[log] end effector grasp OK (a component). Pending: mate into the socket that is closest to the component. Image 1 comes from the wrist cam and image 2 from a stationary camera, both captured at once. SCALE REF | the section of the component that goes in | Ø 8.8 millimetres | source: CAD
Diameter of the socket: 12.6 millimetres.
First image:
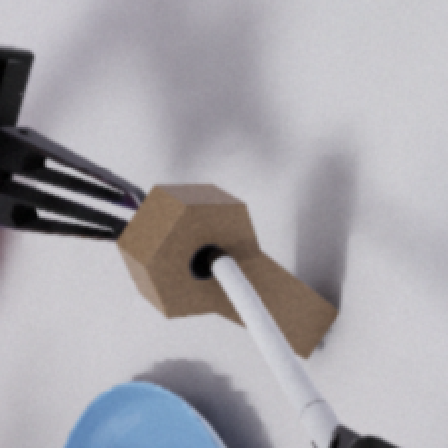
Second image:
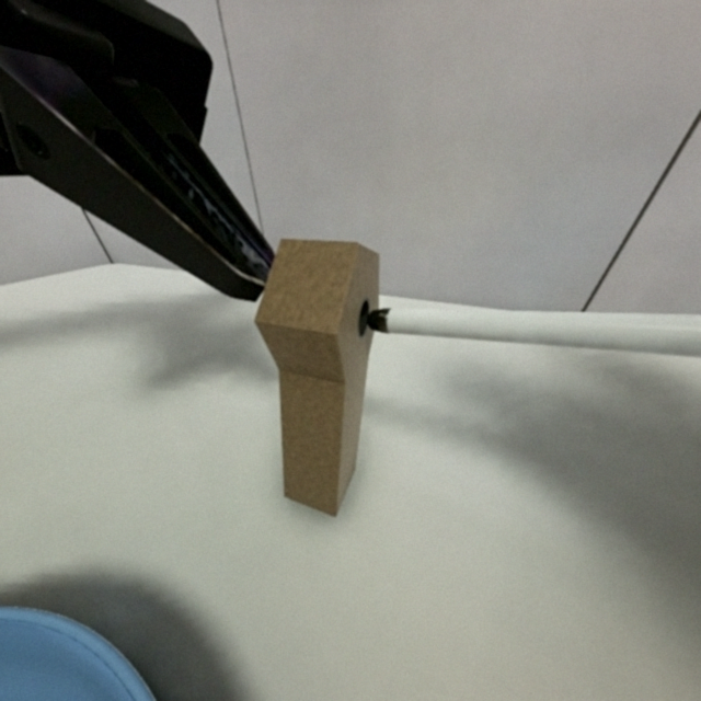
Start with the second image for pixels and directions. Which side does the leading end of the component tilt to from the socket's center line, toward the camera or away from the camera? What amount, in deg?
13.3° away
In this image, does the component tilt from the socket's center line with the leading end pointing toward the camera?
no
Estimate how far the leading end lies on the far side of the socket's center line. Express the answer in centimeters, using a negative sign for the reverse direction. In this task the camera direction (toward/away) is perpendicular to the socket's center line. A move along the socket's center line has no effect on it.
0.44
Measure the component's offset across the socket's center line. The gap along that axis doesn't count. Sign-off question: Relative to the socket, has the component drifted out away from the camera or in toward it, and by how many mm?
Out away from the camera, 4.4 mm
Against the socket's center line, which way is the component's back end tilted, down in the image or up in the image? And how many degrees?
4.6° up
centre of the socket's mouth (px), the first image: [207, 261]
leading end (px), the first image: [215, 254]
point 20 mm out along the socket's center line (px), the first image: [236, 283]
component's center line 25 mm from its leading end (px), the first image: [238, 289]
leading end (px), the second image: [368, 320]
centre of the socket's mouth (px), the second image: [364, 318]
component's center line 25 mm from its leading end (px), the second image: [440, 323]
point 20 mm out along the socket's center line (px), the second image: [424, 327]
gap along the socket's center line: 0.04 cm
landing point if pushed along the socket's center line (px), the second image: [366, 319]
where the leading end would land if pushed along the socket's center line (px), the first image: [215, 253]
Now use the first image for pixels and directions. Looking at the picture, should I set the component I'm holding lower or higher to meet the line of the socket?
lower
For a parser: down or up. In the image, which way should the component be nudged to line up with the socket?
down
